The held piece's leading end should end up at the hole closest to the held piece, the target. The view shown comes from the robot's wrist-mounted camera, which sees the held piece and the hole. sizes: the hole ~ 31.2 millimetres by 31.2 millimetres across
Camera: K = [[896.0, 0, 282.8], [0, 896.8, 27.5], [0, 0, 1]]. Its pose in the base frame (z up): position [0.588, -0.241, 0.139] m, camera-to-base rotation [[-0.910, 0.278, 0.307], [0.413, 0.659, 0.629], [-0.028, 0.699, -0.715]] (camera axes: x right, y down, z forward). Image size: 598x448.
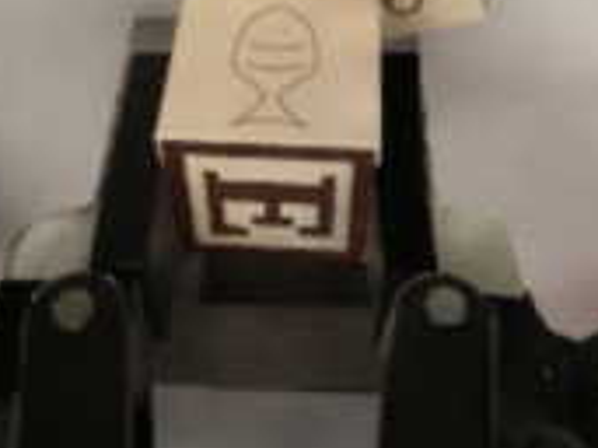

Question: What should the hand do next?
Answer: It's lined up and straight, so push it straight in.

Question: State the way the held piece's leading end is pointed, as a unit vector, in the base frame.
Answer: [0.40, 0.92, -0.02]

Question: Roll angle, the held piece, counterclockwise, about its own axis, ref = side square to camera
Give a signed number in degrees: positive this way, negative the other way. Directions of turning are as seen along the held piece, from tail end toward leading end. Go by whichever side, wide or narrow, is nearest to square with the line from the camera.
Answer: -5

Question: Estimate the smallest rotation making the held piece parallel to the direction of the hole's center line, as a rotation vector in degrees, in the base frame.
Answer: [1, 0, 1]

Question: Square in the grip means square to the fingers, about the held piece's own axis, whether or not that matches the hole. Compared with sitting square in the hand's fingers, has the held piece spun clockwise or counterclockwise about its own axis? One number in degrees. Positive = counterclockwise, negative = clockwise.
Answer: -2
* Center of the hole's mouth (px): [283, 222]
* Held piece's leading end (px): [278, 180]
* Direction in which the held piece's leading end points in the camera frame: [0.01, 0.70, 0.71]
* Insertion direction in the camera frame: [0.02, 0.72, 0.70]
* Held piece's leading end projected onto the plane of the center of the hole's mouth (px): [280, 219]
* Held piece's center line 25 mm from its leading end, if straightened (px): [273, 76]
